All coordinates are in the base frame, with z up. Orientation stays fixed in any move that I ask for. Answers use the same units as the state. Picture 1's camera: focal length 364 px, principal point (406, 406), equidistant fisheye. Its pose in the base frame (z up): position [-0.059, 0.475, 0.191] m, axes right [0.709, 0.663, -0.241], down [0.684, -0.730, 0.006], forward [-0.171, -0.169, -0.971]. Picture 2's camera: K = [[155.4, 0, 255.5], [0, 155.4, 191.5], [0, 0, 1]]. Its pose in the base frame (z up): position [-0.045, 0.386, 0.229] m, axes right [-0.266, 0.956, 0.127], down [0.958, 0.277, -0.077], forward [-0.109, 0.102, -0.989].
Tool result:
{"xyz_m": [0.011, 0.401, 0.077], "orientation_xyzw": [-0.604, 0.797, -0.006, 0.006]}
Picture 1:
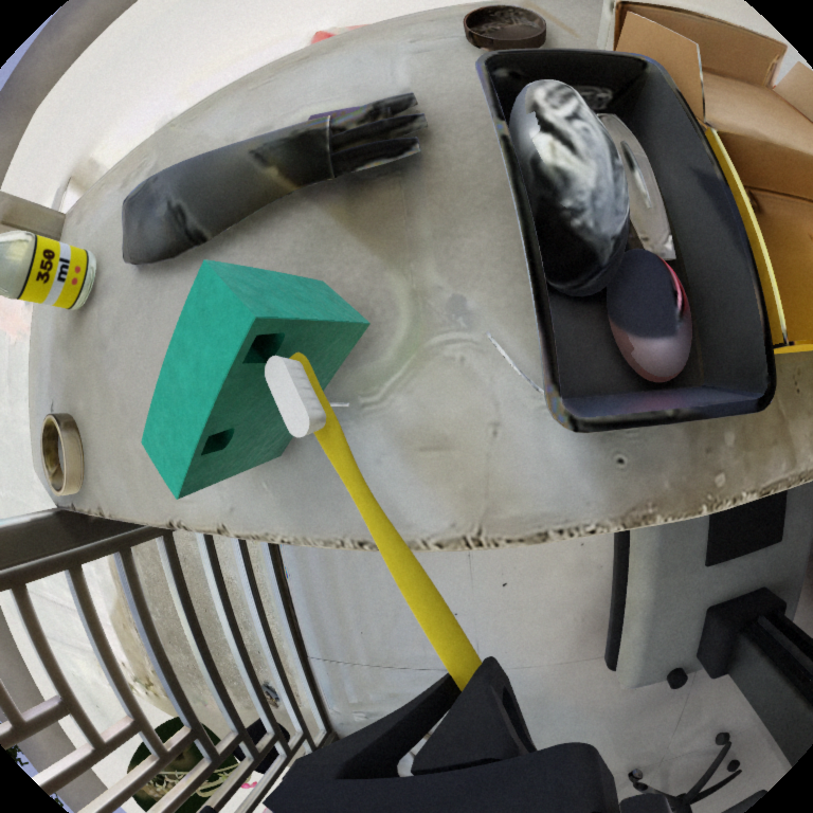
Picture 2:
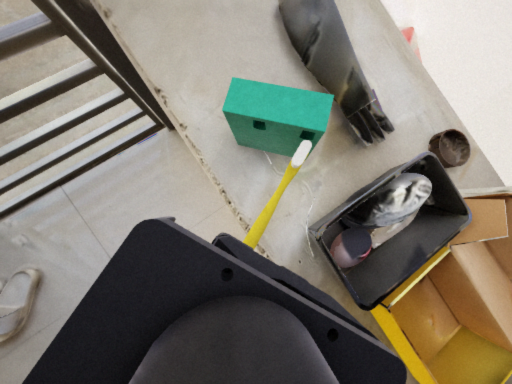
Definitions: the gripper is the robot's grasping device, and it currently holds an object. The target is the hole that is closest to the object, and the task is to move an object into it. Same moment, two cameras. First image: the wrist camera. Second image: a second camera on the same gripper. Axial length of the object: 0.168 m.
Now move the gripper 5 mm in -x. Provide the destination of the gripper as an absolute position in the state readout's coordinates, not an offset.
[0.006, 0.401, 0.077]
